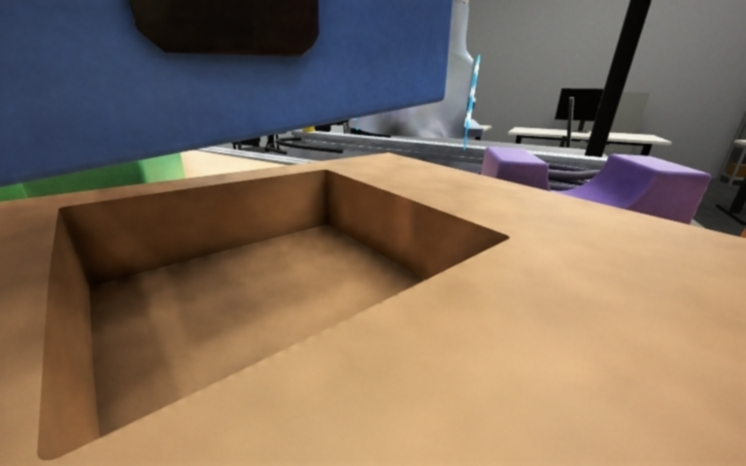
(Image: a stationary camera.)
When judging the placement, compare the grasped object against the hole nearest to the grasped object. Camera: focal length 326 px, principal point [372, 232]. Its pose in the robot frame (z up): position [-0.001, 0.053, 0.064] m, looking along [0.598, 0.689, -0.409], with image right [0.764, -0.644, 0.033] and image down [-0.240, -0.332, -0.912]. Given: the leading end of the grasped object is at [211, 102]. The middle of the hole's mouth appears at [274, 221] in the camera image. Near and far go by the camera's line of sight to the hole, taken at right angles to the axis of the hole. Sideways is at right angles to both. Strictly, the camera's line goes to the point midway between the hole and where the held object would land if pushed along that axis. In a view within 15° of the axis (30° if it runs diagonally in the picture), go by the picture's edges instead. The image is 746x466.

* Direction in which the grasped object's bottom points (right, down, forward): [0.03, 0.85, 0.53]
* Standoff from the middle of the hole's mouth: 25 mm
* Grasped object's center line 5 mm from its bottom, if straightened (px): [208, 78]
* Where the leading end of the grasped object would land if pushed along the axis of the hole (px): [227, 204]
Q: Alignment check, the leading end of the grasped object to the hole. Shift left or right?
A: Right
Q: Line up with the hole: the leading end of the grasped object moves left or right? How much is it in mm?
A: Right, 10 mm
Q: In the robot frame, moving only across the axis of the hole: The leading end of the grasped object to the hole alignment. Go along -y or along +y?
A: -y
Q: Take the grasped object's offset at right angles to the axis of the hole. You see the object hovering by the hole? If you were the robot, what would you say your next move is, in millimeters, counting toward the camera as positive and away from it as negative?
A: +15 mm
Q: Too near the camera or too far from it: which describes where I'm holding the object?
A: Too far from it.
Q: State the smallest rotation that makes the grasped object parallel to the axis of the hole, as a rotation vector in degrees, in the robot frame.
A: [-4, 8, 0]
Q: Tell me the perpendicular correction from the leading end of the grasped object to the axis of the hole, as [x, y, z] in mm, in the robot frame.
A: [4.8, -17.6, 0.0]
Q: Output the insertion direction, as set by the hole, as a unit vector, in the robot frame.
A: [0.00, 0.00, -1.00]
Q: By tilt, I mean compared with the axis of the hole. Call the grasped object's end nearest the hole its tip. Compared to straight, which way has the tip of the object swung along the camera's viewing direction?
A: Away from the camera
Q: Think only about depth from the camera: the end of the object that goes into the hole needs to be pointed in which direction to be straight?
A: Toward the camera
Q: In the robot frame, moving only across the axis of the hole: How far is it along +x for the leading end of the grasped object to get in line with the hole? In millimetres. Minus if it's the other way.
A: 5
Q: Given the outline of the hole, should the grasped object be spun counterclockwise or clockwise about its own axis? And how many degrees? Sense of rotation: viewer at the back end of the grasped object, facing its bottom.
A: Counterclockwise, 3°
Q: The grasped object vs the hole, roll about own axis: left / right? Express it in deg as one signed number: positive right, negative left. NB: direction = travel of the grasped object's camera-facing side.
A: -3
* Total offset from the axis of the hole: 18 mm
